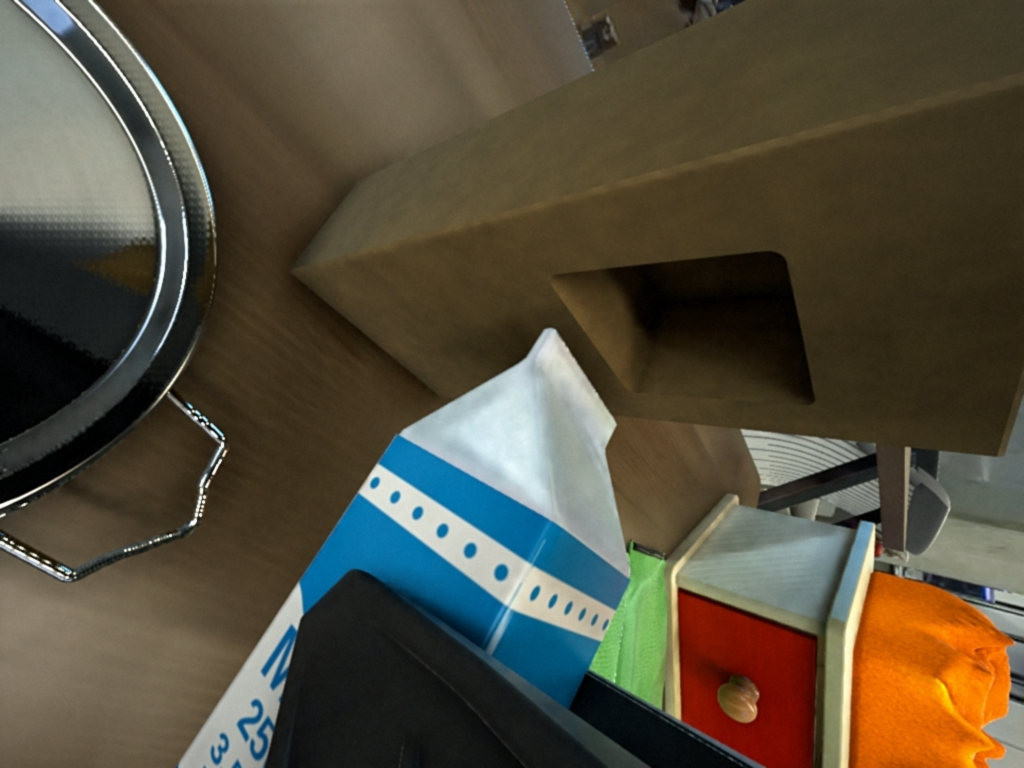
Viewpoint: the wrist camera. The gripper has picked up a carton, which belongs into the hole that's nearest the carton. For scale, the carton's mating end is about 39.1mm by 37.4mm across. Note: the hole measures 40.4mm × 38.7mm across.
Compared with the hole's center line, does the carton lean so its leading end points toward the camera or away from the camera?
Toward

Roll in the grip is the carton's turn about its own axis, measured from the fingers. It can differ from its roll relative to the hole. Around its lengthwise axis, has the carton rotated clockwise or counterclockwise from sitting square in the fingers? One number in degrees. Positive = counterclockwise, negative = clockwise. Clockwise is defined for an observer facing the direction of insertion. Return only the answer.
-7

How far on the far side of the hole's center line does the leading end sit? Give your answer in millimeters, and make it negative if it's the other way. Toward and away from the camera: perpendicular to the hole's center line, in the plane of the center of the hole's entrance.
13.6

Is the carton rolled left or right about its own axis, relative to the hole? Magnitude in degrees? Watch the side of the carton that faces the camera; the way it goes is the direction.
Right, 7 deg

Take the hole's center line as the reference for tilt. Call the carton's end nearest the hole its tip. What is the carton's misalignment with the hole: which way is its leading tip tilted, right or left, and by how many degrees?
Right, 7 degrees

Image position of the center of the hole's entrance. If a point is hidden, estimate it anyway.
(680, 341)

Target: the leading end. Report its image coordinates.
(587, 379)

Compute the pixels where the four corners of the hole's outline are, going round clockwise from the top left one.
(544, 276), (782, 244), (818, 406), (627, 392)

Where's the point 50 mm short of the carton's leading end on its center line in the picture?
(461, 602)

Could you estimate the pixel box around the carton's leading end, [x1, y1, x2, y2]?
[544, 325, 619, 421]

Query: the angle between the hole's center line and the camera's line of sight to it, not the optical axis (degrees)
56 deg

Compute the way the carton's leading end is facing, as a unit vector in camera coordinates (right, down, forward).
[0.50, -0.83, 0.25]

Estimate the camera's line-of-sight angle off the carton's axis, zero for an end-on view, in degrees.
70 deg

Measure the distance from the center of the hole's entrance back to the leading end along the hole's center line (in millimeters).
7.1 mm

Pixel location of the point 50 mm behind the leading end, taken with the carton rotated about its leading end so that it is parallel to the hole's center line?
(488, 623)

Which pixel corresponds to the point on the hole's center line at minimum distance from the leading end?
(670, 372)

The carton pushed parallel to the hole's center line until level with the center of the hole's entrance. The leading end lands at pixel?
(597, 352)
